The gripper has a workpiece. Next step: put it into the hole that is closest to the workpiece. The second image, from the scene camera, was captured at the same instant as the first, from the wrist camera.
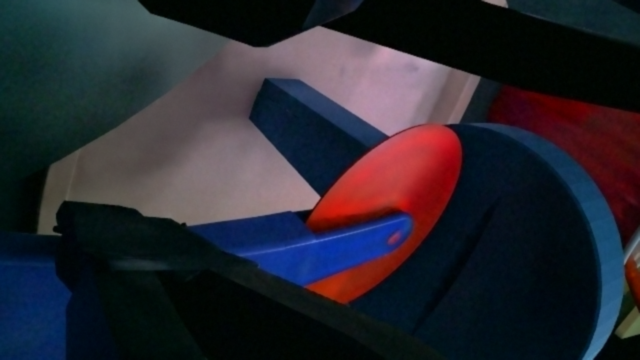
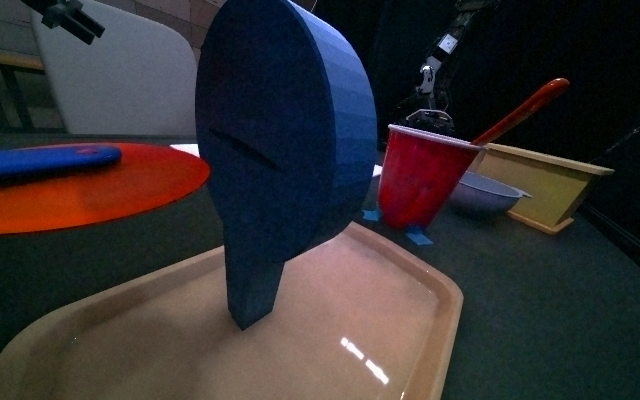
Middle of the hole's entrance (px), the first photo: (453, 269)
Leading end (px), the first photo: (441, 213)
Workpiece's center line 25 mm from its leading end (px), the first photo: (389, 219)
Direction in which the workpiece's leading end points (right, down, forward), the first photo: [0.67, -0.03, 0.74]
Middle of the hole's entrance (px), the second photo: (239, 146)
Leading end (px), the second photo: (203, 161)
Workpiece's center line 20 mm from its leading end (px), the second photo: (138, 168)
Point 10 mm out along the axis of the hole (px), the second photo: (210, 147)
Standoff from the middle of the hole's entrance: 6.8 mm
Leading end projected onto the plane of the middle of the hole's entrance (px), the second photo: (221, 160)
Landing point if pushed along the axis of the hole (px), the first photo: (452, 210)

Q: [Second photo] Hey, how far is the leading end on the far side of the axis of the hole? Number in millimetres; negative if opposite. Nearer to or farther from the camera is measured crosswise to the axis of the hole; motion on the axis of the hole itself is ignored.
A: 17.0

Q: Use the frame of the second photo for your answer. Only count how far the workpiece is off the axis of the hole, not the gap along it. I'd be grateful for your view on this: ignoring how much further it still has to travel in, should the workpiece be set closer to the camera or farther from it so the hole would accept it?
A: closer

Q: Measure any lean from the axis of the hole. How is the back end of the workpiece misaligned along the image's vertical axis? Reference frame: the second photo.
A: Tilted down

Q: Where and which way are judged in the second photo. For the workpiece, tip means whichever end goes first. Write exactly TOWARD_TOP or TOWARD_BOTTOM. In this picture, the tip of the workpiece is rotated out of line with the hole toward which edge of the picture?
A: TOWARD_TOP

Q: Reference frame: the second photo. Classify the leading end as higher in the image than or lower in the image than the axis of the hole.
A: Lower

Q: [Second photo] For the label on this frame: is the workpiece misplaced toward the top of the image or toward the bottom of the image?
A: Bottom

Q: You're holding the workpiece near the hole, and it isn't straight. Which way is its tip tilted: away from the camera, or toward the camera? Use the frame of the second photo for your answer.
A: toward

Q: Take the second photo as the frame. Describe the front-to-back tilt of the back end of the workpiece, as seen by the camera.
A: Leaning away from the camera
